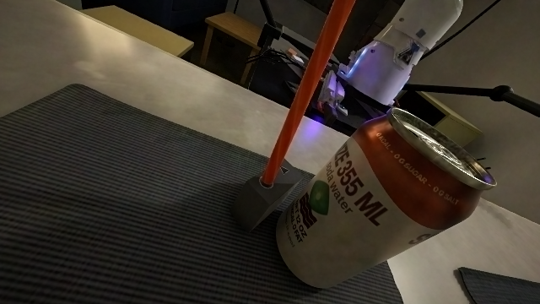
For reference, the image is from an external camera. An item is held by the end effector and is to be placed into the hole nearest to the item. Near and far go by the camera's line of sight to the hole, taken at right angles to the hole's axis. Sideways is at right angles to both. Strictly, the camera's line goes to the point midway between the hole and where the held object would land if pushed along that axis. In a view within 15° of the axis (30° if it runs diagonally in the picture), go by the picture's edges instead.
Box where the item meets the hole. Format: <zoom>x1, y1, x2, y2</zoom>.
<zoom>220, 110, 320, 210</zoom>
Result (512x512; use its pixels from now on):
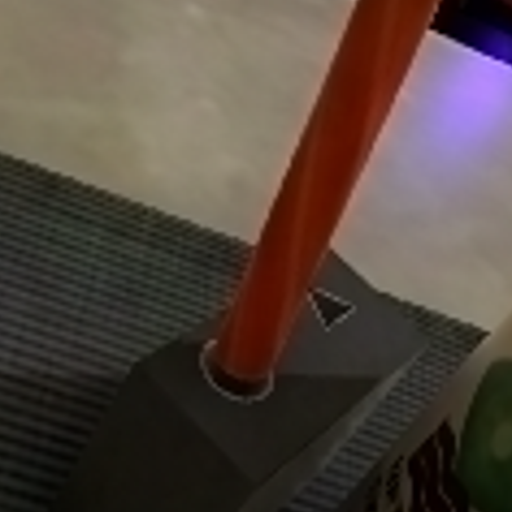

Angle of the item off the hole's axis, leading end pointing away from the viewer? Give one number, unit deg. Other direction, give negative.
-3.8

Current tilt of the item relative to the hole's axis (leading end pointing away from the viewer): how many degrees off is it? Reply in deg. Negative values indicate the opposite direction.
-3.8

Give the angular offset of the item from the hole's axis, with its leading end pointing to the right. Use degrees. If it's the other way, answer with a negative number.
8.4
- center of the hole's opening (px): (237, 369)
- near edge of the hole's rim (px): (222, 390)
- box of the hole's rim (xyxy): [204, 340, 269, 398]
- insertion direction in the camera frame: [-0.42, 0.69, 0.59]
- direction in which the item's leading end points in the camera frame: [-0.32, 0.80, 0.52]
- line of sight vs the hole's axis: 46.5°
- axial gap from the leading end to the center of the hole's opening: 2 mm
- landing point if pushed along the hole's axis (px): (236, 368)
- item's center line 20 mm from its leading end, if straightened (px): (306, 265)
